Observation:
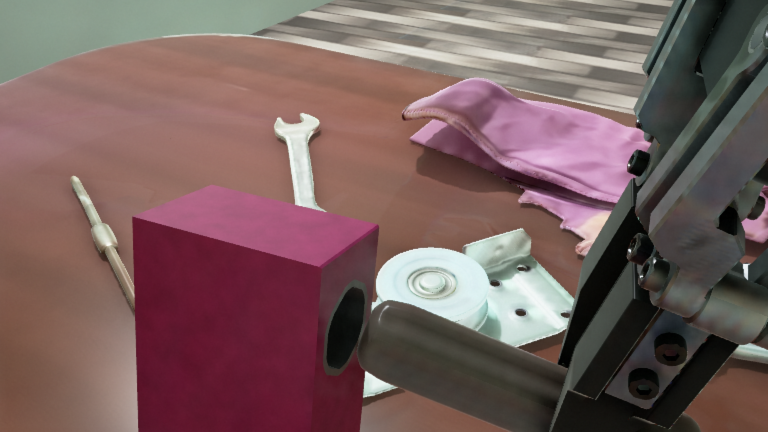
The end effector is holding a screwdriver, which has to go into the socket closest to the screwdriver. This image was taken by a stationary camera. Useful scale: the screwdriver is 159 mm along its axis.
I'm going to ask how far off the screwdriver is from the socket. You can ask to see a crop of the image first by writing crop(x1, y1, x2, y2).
crop(300, 122, 610, 432)
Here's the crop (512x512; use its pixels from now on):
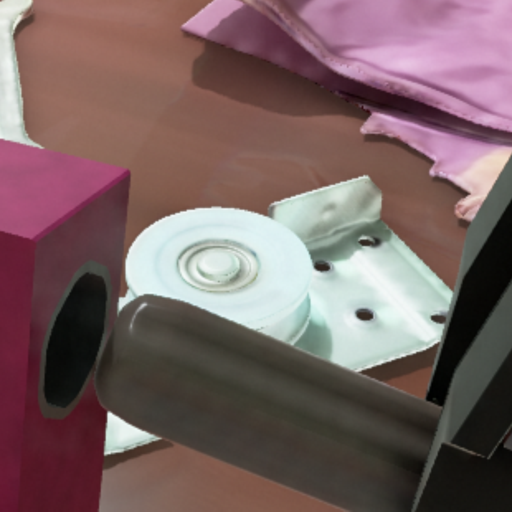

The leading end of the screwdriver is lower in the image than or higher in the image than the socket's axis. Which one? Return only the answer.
higher

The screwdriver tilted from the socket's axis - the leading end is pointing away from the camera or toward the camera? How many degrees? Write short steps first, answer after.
If it were straight, the screwdriver would be seen about 71° from end-on
It's seen about 89° from end-on
Its rear end leans 89 - 71 = 18° away from the camera, so its leading end points toward the camera
=> toward, 18°

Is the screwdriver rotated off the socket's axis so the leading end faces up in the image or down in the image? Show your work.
Leading end at [106, 342]
30 mm back along its center line: [294, 418]
If it were straight, that would be at [299, 399]
The difference has a component of 19.9 px down in the image
At about 7.02 px/mm, that's 19.9 / 7.02 = 2.8 mm
Its rear end leans asin(2.8 / 30) = 5° that way, so its leading end points up in the image
=> up

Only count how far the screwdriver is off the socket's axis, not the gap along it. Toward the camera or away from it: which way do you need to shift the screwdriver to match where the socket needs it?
Away

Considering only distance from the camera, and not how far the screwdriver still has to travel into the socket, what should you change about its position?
Move it farther from the camera

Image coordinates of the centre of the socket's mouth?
[76, 340]

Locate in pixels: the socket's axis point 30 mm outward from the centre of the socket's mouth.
[261, 395]

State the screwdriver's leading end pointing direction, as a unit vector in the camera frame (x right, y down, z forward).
[-0.93, -0.37, 0.05]

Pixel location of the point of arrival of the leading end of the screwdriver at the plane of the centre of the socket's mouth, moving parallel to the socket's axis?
[70, 331]
